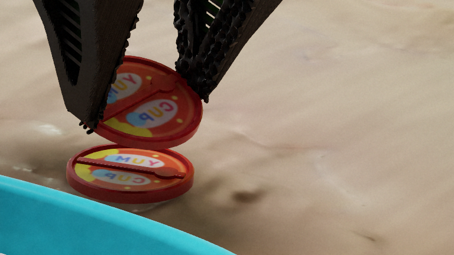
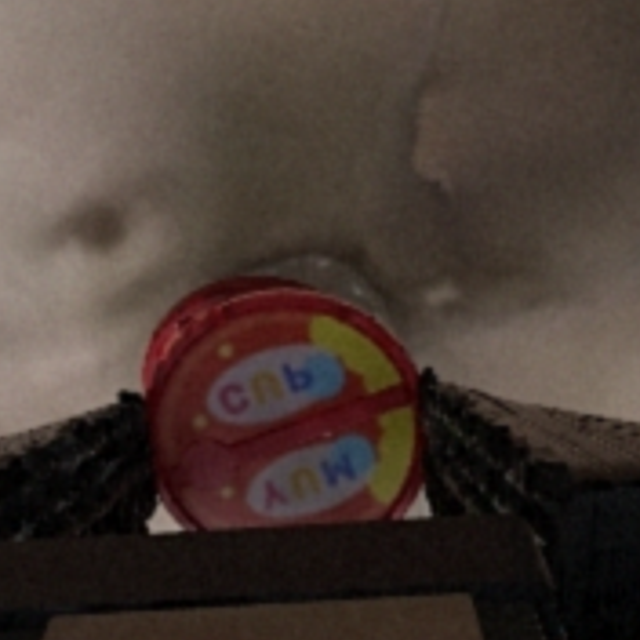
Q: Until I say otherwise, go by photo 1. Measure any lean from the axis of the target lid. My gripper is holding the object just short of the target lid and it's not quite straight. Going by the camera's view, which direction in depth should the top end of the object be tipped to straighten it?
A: Away from the camera

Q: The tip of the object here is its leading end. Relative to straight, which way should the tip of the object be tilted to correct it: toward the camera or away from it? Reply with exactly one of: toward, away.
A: toward

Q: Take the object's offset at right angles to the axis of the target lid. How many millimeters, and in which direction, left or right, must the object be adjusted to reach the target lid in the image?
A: 1 mm, left

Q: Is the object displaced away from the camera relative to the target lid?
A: No

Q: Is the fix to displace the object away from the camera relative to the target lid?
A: Yes

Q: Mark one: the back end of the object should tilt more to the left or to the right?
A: left
